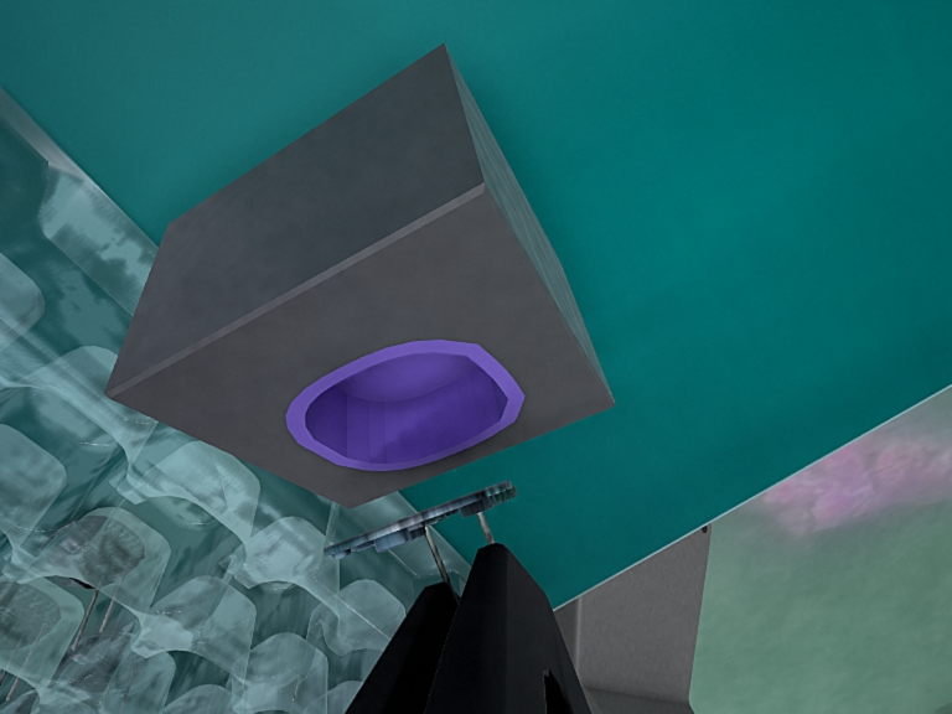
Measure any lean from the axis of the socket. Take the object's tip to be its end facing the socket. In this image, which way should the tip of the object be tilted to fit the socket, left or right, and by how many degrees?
Right, 13 degrees

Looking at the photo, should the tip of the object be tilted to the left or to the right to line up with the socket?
To the right.

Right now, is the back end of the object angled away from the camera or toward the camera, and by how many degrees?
Away from the camera, 23 degrees

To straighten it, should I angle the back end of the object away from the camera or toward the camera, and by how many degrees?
Toward the camera, 23 degrees
